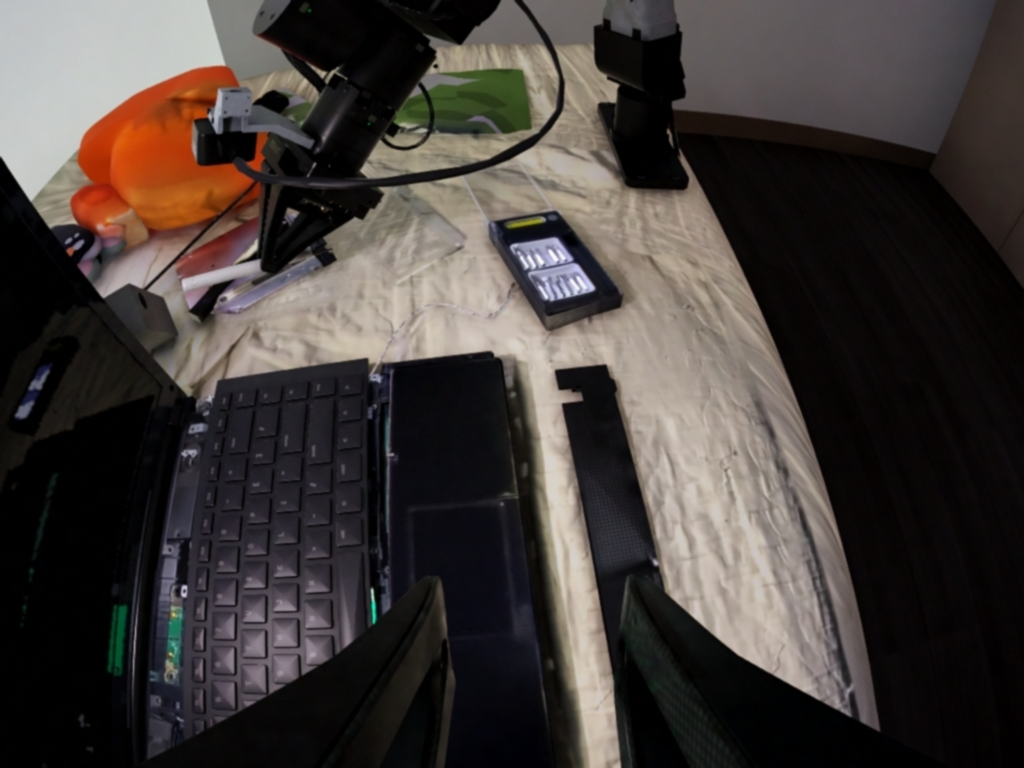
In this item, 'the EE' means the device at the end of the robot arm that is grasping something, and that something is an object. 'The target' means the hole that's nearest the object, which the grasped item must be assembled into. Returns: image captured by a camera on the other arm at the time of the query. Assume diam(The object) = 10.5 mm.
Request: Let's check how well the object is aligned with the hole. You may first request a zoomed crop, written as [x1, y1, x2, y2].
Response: [110, 240, 220, 350]
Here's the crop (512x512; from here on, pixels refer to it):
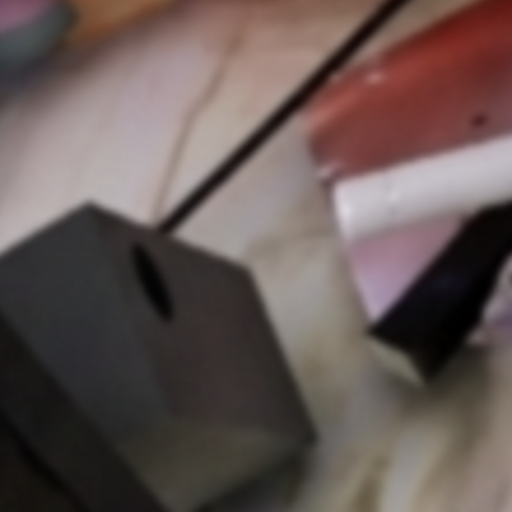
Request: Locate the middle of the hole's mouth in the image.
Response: (152, 282)
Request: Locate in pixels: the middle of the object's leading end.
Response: (338, 215)
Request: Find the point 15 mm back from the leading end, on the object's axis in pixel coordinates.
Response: (422, 192)
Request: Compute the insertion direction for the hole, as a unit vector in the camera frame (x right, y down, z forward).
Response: [-0.84, 0.44, -0.30]
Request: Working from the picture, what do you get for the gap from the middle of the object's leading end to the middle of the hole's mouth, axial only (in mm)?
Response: 35.6
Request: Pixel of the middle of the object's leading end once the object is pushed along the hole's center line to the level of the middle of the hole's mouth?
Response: (159, 314)
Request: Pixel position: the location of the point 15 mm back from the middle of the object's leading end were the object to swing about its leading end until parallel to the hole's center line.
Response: (415, 174)
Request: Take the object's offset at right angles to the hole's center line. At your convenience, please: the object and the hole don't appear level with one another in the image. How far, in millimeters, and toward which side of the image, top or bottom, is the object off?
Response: Toward the bottom, 5.2 mm
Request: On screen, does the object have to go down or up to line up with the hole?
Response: Up
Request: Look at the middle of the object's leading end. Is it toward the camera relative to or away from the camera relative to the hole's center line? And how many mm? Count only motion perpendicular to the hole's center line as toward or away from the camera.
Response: Can't tell exactly from this view: probably between 13.0 mm toward and 1.0 mm away. A closer look or another angle would help.
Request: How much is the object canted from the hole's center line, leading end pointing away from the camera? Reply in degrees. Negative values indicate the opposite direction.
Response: -11
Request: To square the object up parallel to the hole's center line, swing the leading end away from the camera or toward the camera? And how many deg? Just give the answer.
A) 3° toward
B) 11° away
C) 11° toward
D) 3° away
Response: B
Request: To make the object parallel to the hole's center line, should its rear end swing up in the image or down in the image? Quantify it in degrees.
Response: 12° up
